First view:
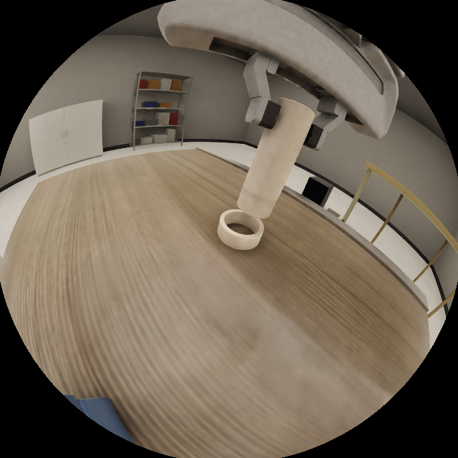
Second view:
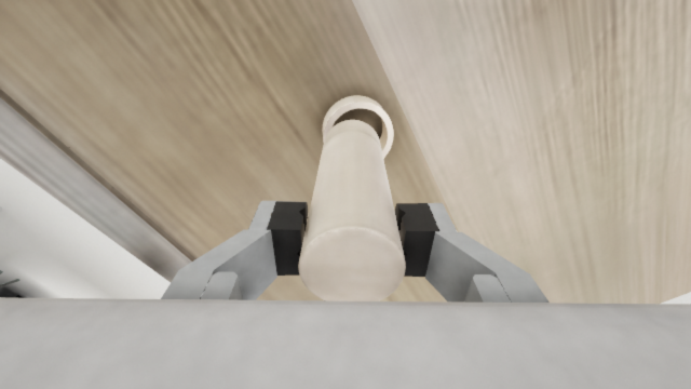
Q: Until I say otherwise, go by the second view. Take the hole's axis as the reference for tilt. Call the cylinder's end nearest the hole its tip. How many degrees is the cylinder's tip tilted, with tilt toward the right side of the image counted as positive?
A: 6°

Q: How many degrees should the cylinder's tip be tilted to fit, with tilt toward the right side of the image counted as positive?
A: -6°

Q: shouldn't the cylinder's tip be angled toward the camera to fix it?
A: yes

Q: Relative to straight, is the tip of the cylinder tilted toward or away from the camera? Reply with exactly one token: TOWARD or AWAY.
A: AWAY

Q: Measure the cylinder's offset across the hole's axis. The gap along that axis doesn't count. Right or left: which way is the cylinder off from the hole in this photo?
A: It's off to the left.

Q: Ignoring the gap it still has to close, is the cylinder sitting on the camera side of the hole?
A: Yes

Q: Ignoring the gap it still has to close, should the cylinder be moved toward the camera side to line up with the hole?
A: No
